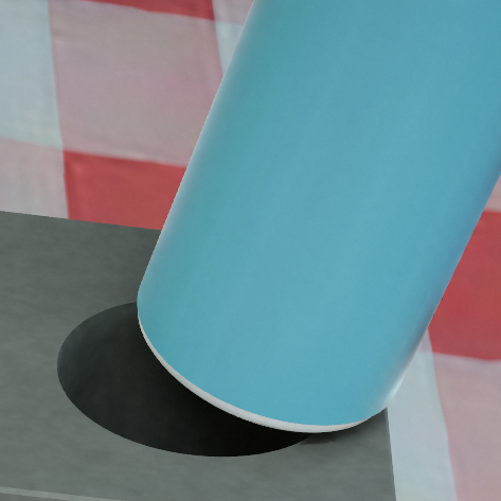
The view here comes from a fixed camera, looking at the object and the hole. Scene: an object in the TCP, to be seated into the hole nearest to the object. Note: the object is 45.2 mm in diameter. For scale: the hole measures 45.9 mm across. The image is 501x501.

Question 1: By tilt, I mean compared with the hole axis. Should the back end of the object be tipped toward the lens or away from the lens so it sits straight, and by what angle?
Away from the lens, 2.8°

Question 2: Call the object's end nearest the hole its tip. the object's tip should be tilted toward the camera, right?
yes

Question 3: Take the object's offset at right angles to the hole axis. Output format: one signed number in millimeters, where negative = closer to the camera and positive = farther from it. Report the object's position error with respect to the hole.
1.4

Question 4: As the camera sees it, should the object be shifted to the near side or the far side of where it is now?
the near side

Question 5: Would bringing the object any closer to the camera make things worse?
No

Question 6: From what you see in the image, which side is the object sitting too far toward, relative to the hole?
The right

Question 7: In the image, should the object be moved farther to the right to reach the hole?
No

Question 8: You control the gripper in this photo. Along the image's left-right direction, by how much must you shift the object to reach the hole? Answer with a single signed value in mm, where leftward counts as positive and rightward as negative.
+9.9 mm

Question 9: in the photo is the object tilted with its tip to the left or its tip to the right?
left

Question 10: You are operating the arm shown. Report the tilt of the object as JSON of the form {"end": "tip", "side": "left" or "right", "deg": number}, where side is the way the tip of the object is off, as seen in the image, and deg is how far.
{"end": "tip", "side": "left", "deg": 10.8}

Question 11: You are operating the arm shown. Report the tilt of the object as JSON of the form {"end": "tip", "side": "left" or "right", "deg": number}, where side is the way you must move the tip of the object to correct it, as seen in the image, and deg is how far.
{"end": "tip", "side": "right", "deg": 10.8}
